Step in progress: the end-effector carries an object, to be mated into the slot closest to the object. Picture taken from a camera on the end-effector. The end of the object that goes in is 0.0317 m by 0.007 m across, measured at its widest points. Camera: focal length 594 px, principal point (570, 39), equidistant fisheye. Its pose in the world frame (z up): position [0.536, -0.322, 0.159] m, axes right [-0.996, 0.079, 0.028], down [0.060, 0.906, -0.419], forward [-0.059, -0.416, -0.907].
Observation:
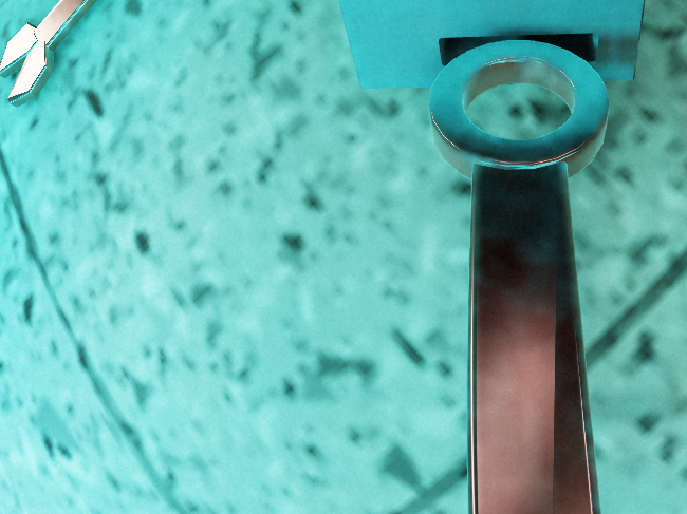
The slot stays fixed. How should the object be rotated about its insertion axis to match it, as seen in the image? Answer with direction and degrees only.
counterclockwise 2 degrees

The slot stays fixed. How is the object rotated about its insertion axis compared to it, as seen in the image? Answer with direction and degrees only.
clockwise 2 degrees

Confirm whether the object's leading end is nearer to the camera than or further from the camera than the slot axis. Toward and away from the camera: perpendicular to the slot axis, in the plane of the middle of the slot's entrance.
nearer

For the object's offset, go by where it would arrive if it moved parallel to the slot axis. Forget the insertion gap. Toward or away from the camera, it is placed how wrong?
Too much toward the camera

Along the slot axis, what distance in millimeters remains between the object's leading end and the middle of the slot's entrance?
3 mm

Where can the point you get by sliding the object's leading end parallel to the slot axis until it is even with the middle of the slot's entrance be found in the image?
(517, 42)

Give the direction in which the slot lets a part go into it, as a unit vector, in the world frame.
[0.01, -0.90, -0.43]

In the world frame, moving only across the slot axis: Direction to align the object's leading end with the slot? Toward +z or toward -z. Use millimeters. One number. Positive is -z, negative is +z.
+2

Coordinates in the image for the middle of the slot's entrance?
(518, 50)

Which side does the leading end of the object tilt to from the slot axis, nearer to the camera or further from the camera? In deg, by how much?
0 degrees

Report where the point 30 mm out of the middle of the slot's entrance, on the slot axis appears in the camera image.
(523, 165)

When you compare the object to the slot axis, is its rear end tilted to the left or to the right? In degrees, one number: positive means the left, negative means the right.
+1

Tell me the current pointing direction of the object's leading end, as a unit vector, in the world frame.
[-0.01, -0.90, -0.44]

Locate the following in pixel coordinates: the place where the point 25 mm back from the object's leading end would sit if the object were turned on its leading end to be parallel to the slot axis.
(521, 148)

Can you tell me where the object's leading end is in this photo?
(517, 51)

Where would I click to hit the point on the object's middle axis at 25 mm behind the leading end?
(519, 147)

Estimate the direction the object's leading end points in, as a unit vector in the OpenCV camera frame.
[-0.08, -0.63, 0.77]
